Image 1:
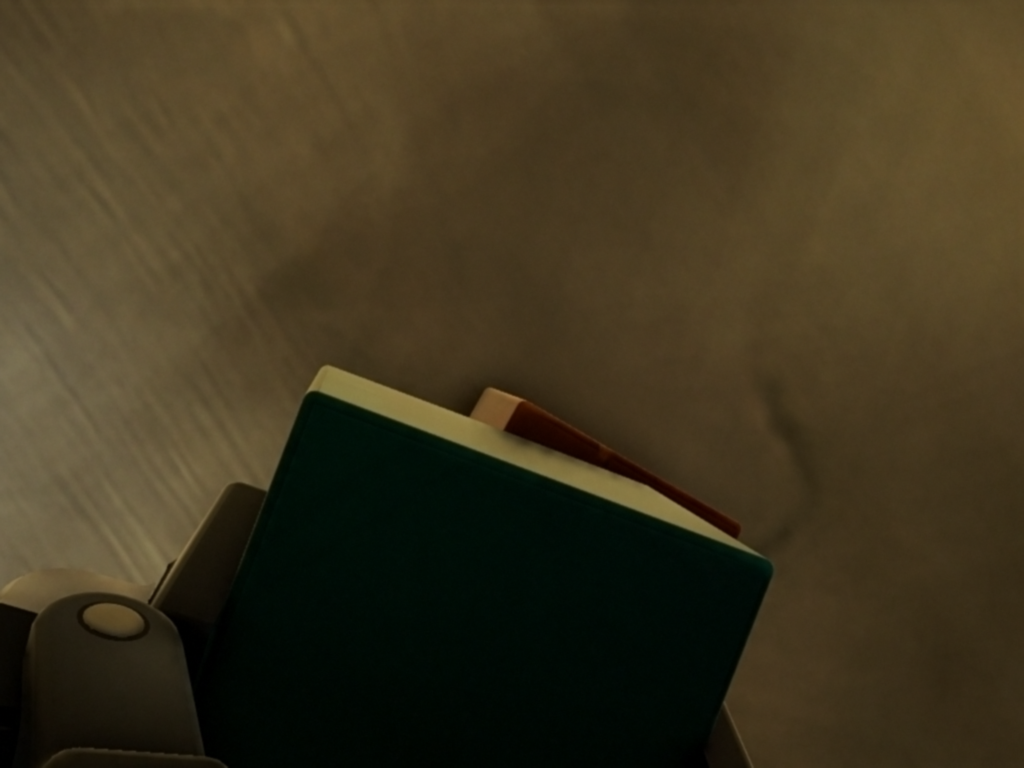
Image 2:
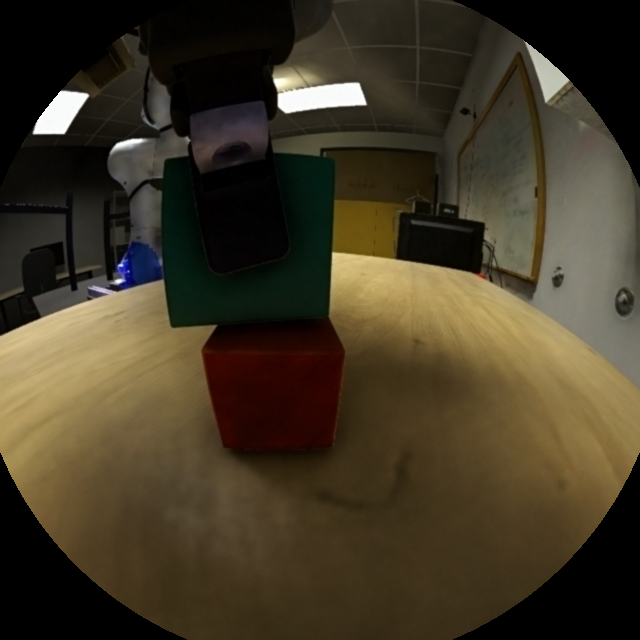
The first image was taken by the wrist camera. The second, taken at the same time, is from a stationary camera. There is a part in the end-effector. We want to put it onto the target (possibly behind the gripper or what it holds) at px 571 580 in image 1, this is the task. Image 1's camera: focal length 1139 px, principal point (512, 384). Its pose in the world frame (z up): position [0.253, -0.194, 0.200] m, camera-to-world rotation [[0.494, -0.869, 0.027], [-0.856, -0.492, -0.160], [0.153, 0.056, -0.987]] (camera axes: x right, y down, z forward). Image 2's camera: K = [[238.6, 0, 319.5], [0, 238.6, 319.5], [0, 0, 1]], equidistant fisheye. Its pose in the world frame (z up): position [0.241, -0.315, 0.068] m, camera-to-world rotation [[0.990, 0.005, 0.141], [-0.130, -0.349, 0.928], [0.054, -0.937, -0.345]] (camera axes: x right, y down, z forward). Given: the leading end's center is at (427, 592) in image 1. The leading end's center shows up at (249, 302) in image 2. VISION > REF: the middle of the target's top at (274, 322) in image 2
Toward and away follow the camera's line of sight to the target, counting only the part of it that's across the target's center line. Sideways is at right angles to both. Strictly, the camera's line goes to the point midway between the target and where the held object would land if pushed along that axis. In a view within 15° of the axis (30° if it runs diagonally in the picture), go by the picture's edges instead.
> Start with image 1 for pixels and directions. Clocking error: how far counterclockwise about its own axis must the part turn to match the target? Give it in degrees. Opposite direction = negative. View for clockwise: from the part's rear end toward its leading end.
-8.9
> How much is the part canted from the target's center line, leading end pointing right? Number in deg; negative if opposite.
1.6
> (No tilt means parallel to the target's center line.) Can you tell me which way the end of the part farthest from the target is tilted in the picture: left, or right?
Left
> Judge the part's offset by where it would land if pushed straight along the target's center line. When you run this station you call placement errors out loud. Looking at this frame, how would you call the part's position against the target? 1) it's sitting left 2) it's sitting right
1
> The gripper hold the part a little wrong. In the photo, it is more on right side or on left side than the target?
Left side
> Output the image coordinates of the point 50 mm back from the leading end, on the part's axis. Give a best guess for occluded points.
(455, 720)
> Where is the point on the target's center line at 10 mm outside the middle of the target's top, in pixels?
(586, 597)
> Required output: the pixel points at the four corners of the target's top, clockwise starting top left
(522, 397), (749, 527), (619, 758), (386, 637)
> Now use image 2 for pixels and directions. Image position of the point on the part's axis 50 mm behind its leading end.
(249, 174)
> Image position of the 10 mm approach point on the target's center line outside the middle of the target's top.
(274, 292)
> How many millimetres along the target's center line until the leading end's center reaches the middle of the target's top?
2 mm
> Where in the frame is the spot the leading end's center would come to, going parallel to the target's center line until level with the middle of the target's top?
(249, 306)
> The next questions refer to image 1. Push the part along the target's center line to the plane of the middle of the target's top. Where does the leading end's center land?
(426, 590)
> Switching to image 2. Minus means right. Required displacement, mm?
-9 mm
